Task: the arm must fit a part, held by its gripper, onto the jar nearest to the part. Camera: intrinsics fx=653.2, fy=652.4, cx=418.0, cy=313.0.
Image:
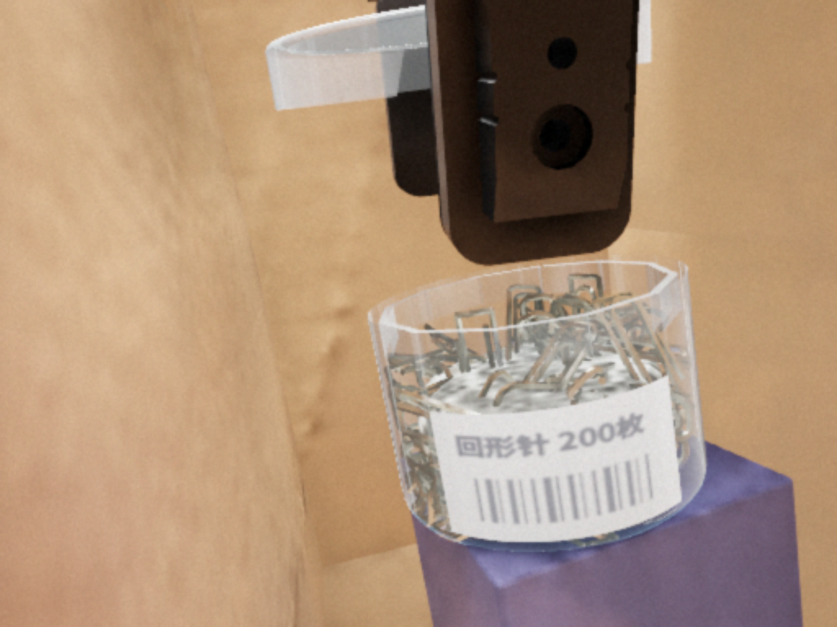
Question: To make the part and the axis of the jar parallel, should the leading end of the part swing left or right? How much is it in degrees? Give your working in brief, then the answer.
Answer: Leading end at [458, 87]
10 mm back along its center line: [451, 18]
If it were straight, that would be at [448, 20]
The difference has a component of 4.2 px right
At about 6.56 px/mm, that's 4.2 / 6.56 = 0.6 mm
Its tail end leans asin(0.6 / 10) = 3° that way, so its leading end points left
=> right, 3°
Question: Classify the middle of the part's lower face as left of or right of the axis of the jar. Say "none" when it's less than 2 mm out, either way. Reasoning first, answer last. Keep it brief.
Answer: Leading end at [458, 87], jar at [521, 291]
Gap along the axis ≈ 34.8 mm
Pushed straight on, it lands at [491, 301]
Its miss has a component of 30.5 px left
Scale that way ≈ 5.9 px/mm
Offset = 30.5 / 5.9 = 5.2 mm
=> left
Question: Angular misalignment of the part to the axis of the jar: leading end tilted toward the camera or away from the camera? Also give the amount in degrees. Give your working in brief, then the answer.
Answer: If it were straight, the part would be seen about 97° from end-on
It's seen about 91° from end-on
Its tail end leans 97 - 91 = 6° toward the camera, so its leading end points away from the camera
=> away, 6°
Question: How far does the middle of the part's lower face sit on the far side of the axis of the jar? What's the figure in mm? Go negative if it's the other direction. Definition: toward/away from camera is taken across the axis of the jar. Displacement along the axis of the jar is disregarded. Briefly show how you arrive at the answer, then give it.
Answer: Leading end at [458, 87], jar at [521, 291]
Gap along the axis ≈ 34.8 mm
Pushed straight on, it lands at [491, 301]
Its miss has a component of 5.2 px toward the camera
Scale that way ≈ 1.14 px/mm
Offset = 5.2 / 1.14 = 4.6 mm
=> -4.6
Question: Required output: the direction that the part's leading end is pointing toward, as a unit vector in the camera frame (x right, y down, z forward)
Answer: [0.12, 0.94, 0.31]
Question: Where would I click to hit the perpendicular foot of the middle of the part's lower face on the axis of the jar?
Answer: [490, 84]
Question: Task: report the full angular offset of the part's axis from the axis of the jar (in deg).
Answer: 7°
